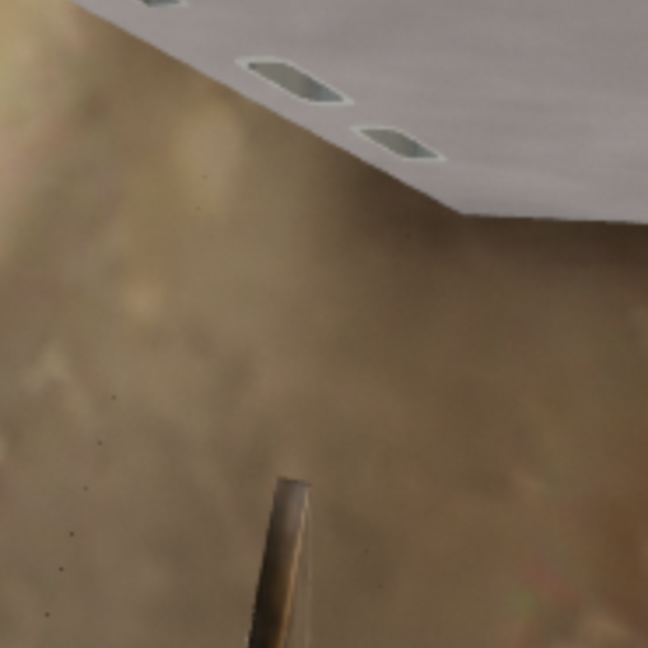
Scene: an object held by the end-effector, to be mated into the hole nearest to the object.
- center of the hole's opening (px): [296, 82]
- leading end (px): [295, 480]
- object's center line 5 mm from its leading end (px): [286, 553]
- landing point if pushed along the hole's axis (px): [336, 77]
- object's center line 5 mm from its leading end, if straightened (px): [287, 554]
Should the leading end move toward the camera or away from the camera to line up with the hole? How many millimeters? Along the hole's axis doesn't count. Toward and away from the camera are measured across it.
away, 2.9 mm
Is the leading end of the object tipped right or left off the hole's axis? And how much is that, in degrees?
right, 0.7°
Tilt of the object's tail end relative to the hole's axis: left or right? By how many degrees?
left, 0.7°
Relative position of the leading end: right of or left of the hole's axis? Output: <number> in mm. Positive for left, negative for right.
-3.0
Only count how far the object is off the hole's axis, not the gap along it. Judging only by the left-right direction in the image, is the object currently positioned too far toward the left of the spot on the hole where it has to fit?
No
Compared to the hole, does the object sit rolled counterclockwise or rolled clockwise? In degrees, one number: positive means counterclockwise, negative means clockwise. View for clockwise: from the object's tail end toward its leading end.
-13.6
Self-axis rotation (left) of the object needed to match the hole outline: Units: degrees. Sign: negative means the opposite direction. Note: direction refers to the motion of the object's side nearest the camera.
13.6
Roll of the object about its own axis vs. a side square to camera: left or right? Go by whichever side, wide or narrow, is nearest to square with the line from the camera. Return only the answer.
left
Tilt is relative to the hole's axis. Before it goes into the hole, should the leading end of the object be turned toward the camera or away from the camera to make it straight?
away
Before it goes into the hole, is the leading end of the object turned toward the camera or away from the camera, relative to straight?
toward
